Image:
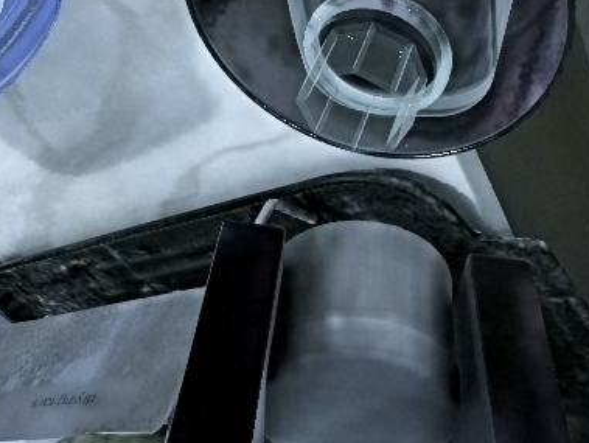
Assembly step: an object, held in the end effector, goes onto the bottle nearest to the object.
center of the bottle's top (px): (353, 112)
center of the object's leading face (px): (359, 282)
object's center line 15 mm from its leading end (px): (355, 386)
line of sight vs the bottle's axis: 46°
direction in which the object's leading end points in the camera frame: [0.05, -0.65, 0.76]
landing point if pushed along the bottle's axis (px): (407, 136)
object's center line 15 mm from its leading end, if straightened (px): (324, 388)
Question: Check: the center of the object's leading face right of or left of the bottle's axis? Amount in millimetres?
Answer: right, 9 mm
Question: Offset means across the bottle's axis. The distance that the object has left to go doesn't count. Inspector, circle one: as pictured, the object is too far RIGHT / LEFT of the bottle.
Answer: Right
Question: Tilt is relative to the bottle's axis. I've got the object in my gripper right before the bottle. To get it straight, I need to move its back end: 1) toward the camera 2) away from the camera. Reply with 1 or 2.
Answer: 2
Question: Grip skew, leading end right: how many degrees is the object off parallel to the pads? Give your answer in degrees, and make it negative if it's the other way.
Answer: 0
